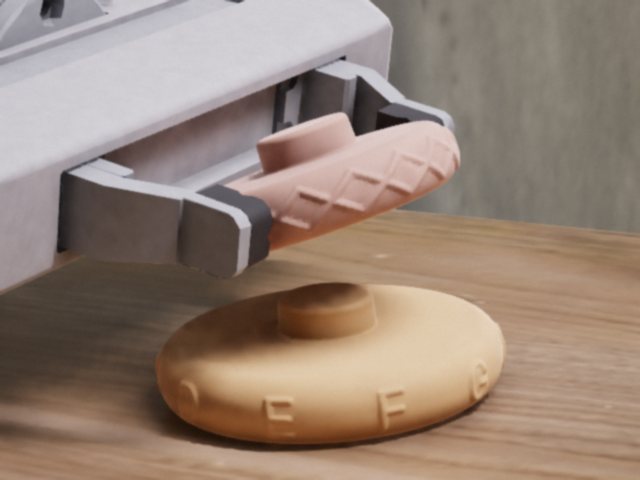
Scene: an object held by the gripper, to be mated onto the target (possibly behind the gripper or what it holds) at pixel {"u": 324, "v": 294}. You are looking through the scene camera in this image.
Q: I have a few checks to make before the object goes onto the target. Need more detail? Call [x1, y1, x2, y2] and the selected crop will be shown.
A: [160, 40, 550, 430]
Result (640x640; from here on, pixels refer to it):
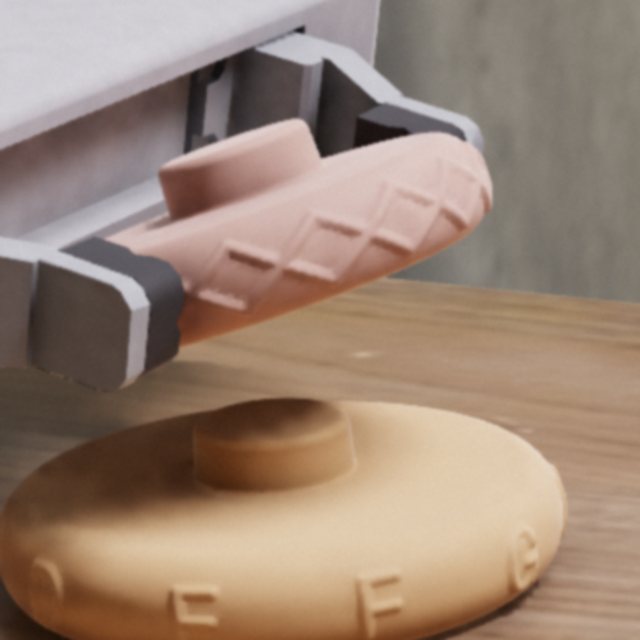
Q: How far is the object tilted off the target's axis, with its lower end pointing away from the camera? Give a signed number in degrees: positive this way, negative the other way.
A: -9
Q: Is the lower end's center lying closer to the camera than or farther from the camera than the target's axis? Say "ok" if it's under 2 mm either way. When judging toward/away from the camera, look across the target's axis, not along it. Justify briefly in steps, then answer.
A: Lower end at [282, 293], target at [270, 418]
Gap along the axis ≈ 19.5 mm
Pushed straight on, it lands at [291, 407]
Its miss has a component of 9.4 px farther from the camera
Scale that way ≈ 1.75 px/mm
Offset = 9.4 / 1.75 = 5.4 mm
So: farther
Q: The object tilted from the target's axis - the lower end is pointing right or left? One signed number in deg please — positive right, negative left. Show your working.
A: Lower end at [282, 293]
20 mm back along its center line: [242, 178]
If it were straight, that would be at [273, 175]
The difference has a component of 31.1 px left
At about 6.13 px/mm, that's 31.1 / 6.13 = 5.1 mm
Its top leans asin(5.1 / 20) = 15° that way, so its lower end points right
So: 15
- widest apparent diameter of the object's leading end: 427 px
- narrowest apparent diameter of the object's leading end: 44 px
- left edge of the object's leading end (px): [80, 363]
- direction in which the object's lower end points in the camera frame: [0.33, 0.94, 0.11]
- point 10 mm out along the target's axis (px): [266, 359]
